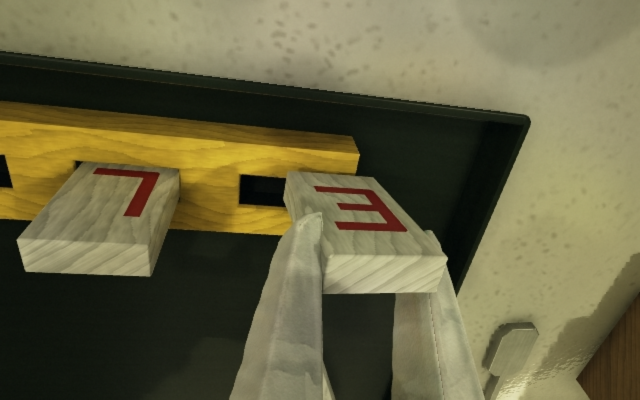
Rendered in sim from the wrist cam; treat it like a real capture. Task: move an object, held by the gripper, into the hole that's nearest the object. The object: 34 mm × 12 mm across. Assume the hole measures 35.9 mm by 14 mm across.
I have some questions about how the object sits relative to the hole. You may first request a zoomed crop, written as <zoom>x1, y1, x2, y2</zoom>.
<zoom>170, 60, 470, 360</zoom>
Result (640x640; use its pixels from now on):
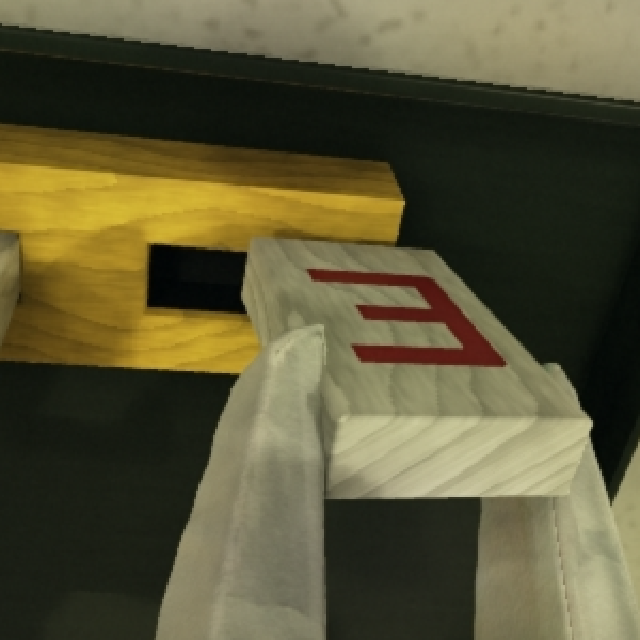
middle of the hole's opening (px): [246, 286]
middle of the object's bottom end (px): [339, 273]
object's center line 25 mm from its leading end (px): [383, 340]
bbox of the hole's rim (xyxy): [144, 243, 350, 326]
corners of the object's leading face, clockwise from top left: [249, 234], [435, 248], [420, 308], [239, 299]
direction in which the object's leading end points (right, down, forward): [-0.25, -0.43, 0.87]
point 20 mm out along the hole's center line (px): [250, 348]
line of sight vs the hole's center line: 31°
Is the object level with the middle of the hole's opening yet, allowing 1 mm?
no
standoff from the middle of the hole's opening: 6 mm
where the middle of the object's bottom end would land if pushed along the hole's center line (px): [335, 256]
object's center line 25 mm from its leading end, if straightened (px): [359, 355]
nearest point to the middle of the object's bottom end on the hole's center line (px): [248, 304]
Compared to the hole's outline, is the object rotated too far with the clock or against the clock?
with
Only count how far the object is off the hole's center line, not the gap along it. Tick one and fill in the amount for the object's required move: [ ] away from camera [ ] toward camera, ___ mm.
Away from camera, 4 mm
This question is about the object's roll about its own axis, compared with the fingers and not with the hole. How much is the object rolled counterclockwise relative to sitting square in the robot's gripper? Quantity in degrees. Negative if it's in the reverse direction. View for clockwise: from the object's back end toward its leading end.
12
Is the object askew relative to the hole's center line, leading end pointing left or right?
left
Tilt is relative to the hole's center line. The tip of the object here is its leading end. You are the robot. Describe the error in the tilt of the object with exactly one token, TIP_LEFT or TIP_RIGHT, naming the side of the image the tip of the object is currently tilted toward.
TIP_LEFT
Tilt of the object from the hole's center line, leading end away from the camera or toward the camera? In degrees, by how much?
4° away
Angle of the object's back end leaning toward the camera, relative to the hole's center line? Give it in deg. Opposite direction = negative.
4
